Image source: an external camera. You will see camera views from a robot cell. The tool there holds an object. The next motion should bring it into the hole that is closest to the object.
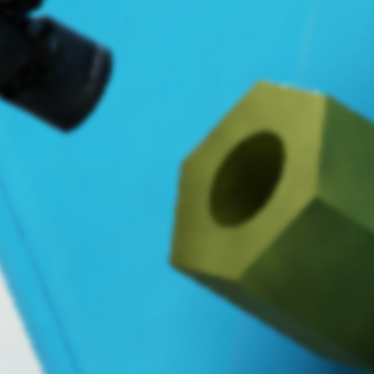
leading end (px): [85, 90]
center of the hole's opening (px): [246, 179]
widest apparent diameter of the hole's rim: 109 px
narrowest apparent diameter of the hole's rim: 60 px
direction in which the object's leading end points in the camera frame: [0.80, 0.44, 0.42]
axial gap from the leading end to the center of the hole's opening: 28 mm
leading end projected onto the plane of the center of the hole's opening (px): [265, 201]
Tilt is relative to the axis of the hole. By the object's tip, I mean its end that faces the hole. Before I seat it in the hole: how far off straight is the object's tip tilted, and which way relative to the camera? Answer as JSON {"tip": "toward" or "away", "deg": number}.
{"tip": "toward", "deg": 10}
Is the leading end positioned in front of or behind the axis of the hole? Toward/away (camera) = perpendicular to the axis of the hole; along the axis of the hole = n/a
in front
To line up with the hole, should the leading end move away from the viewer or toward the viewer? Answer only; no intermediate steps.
away
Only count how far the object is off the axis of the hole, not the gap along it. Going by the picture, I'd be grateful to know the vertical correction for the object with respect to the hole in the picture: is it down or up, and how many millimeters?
Up, 1 mm
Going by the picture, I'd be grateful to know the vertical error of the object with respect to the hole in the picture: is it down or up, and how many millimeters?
Down, 1 mm
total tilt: 11°
